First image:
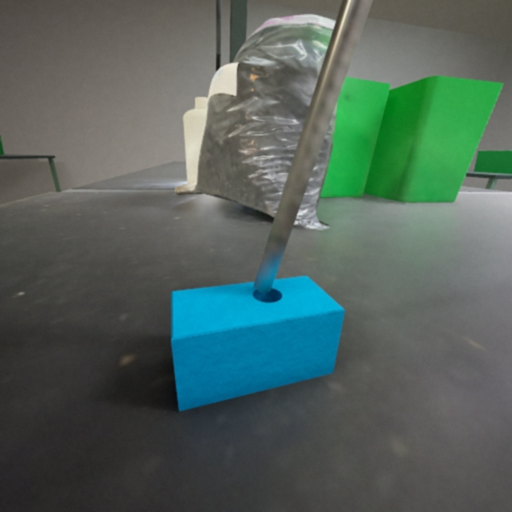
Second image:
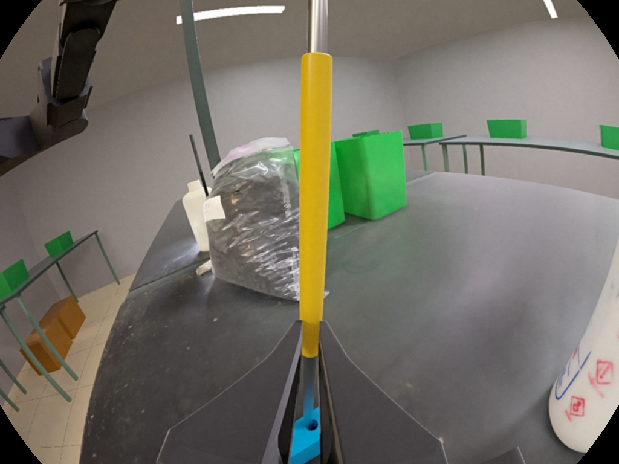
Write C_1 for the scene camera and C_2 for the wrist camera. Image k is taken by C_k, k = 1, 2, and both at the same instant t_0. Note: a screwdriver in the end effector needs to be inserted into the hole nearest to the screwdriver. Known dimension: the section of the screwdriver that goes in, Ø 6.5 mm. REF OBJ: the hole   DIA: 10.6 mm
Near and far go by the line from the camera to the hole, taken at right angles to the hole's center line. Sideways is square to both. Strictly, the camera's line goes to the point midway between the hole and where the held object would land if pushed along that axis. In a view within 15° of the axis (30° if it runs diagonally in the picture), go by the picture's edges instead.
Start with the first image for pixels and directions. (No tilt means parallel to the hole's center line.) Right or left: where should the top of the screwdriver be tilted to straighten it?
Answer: left

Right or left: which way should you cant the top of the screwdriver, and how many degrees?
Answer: Left, 13 degrees

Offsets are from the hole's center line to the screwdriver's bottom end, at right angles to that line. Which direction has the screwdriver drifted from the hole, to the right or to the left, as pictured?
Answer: It has drifted to the left.

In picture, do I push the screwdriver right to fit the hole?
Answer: Yes

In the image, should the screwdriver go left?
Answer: No

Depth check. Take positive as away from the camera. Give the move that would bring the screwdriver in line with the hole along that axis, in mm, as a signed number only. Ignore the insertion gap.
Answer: -3.0

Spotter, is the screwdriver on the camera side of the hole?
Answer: No

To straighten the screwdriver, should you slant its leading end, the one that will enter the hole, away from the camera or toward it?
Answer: toward

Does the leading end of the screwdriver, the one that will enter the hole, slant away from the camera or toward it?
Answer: away

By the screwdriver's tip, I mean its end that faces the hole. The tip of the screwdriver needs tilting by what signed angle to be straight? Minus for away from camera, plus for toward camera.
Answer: +4°
